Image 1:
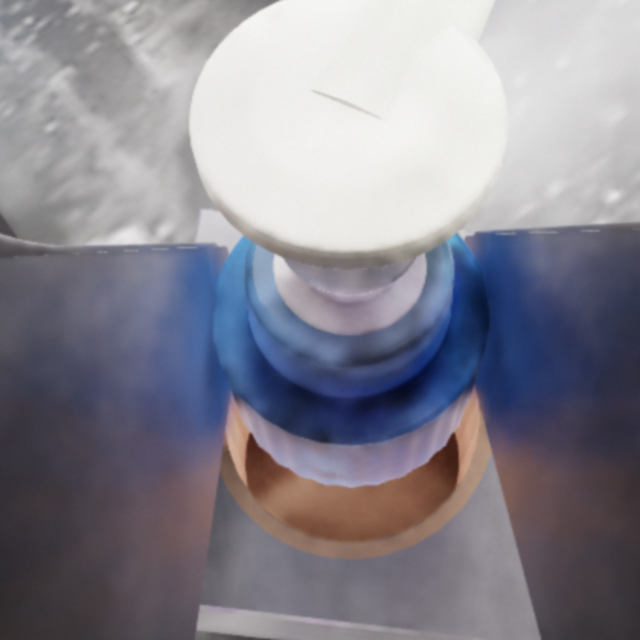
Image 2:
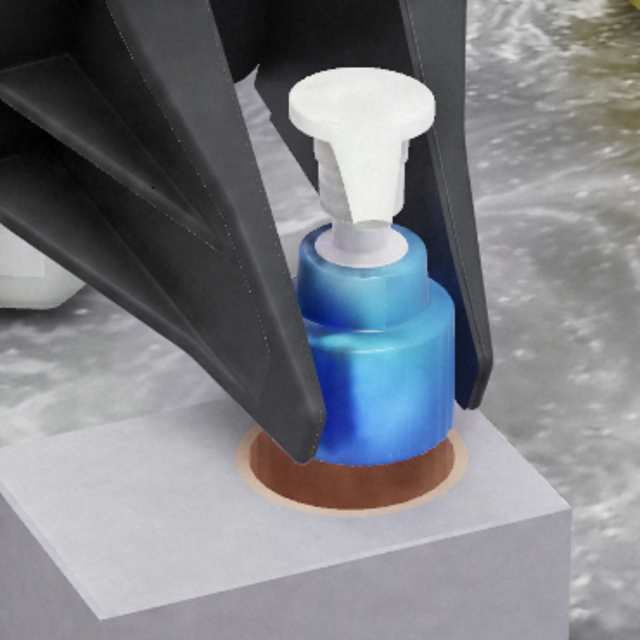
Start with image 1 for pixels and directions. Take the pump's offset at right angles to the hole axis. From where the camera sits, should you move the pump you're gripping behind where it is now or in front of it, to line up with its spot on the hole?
In front

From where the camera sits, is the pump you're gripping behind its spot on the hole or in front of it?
Behind
